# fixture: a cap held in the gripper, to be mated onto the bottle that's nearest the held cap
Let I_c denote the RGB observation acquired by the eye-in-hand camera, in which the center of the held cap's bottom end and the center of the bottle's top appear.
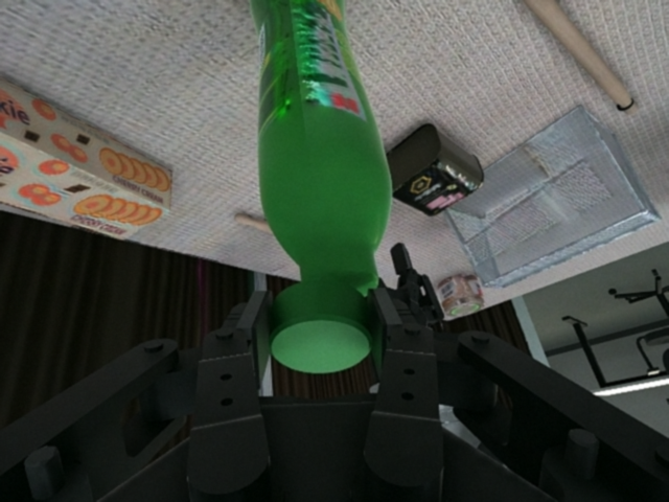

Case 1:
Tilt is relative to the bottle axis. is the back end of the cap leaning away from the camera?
no
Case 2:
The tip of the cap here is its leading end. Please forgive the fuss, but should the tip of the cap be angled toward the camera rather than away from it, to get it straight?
Yes
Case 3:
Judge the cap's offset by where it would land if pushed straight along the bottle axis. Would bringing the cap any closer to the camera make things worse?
Yes
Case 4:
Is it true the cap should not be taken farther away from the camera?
No
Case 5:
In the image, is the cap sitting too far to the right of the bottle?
No
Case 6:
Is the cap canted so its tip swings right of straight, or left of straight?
Right
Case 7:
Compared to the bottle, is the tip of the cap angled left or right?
Right.
